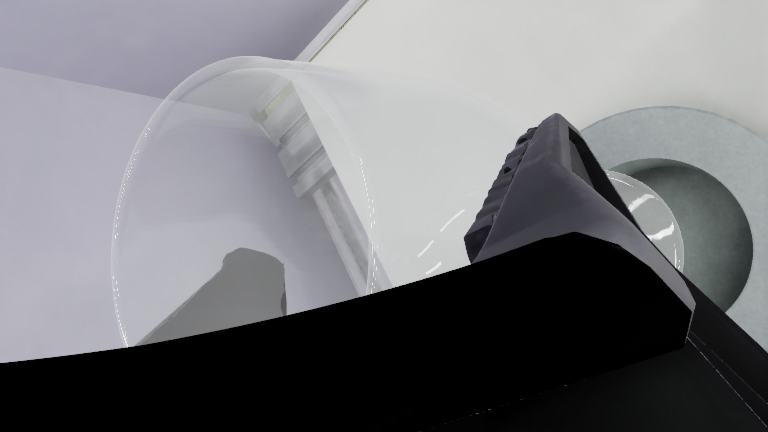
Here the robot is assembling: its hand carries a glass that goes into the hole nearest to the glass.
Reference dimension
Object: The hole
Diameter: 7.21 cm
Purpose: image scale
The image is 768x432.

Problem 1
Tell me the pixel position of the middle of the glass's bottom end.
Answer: x=592, y=252
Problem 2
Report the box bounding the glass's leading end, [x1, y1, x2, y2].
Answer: [515, 170, 684, 335]
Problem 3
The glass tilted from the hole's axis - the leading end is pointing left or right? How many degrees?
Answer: 0 degrees
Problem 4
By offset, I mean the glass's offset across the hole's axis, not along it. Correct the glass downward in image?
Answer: No
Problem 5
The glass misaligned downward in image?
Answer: Yes
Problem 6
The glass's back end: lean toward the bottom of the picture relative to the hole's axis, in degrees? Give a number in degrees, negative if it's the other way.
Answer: 0
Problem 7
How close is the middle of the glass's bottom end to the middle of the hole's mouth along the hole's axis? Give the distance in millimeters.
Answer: Hard to tell from nearly end-on: about 0 to 24 mm. A side view would help.
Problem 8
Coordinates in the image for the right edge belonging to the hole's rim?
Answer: x=753, y=248
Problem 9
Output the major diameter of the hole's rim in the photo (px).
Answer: 192 px
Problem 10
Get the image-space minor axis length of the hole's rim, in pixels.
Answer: 178 px
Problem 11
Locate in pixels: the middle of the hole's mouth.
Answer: x=648, y=247
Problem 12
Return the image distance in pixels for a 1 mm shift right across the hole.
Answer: 2.6
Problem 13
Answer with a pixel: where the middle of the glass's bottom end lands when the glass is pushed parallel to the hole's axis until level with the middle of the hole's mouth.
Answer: x=593, y=252
